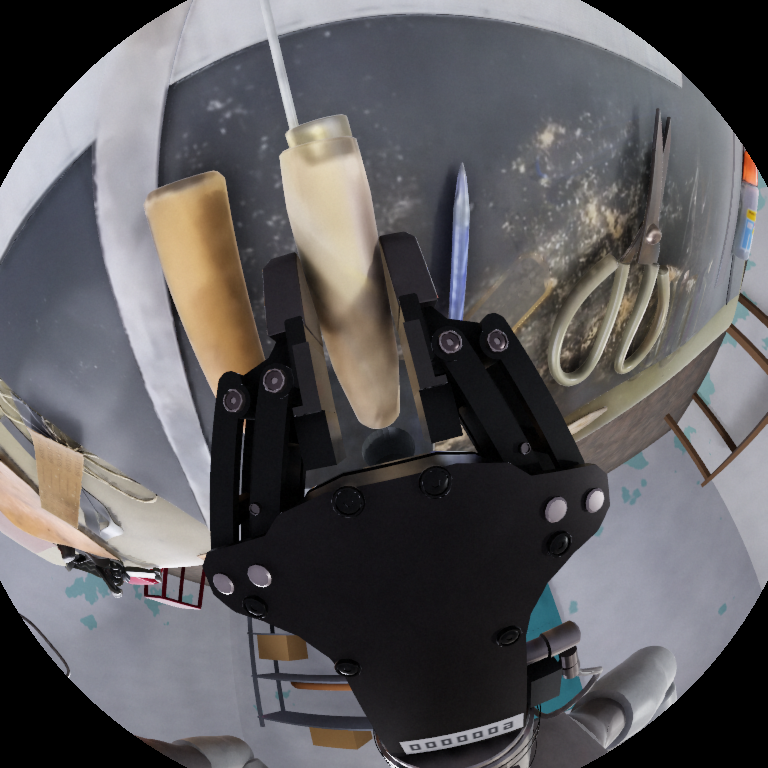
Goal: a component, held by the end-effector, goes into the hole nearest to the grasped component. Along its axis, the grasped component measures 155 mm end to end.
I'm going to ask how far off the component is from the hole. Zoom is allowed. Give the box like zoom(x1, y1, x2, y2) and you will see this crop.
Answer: zoom(220, 230, 570, 580)
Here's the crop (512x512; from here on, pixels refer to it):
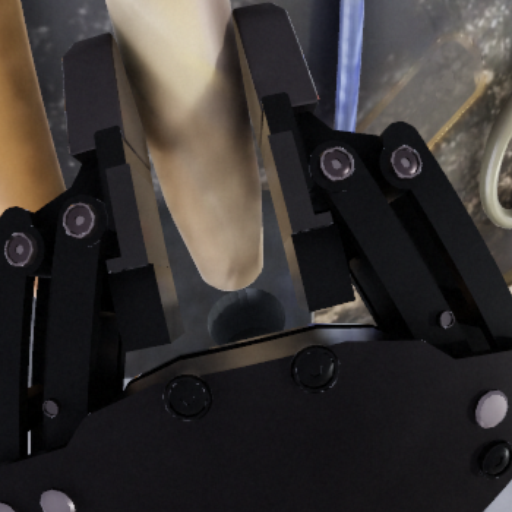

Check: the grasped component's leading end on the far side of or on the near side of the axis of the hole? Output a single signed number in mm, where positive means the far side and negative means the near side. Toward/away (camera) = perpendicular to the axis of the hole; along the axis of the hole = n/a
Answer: 2.2
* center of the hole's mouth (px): [246, 319]
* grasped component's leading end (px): [233, 271]
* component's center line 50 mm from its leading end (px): [186, 92]
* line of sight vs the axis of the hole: 34°
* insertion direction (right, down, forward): [0.15, 0.70, 0.70]
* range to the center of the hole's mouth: 12.4 cm
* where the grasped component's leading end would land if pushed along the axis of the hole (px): [243, 313]
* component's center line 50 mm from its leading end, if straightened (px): [189, 93]
